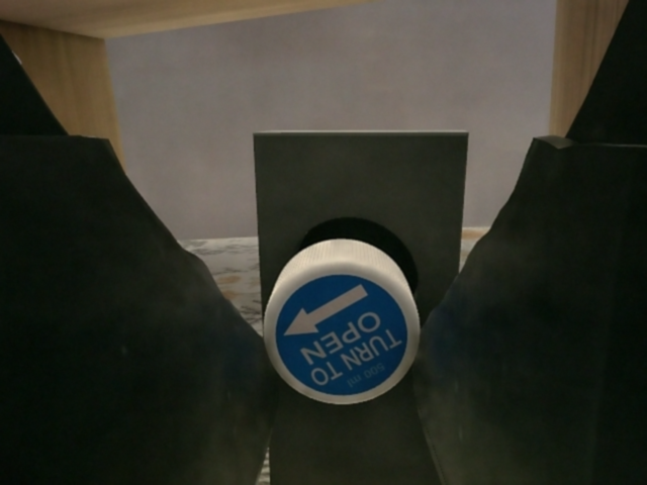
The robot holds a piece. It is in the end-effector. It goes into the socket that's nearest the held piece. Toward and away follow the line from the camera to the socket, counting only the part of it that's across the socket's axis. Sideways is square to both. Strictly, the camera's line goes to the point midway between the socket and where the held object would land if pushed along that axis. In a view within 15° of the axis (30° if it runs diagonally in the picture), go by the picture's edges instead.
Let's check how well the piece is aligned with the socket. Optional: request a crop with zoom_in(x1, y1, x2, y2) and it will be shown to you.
zoom_in(200, 160, 480, 440)
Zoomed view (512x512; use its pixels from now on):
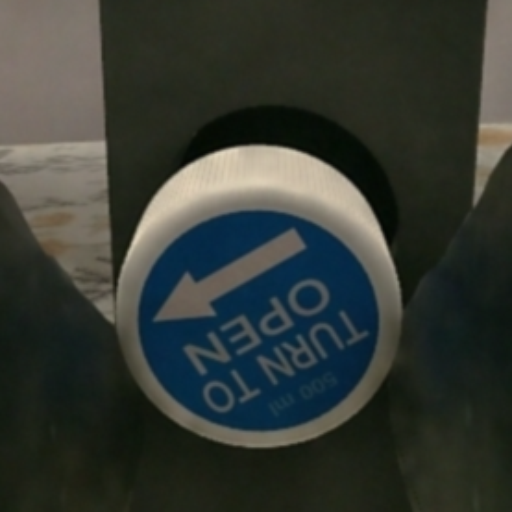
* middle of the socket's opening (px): [274, 224]
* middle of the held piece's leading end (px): [258, 266]
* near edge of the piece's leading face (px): [308, 153]
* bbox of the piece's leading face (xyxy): [132, 144, 385, 380]
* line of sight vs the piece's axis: 22 deg
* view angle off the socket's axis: 22 deg
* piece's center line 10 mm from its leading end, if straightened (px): [242, 302]
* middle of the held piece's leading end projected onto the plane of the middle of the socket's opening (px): [272, 236]
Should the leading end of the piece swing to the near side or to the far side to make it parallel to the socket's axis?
near side
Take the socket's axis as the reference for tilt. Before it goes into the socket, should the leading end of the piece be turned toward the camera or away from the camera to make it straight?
toward
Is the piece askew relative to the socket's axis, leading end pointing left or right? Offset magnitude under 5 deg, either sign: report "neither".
left
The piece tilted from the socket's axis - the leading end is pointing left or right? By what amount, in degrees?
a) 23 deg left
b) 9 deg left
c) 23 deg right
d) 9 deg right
b
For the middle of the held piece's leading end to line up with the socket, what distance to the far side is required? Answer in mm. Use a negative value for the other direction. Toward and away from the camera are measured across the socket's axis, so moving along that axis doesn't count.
-1.8
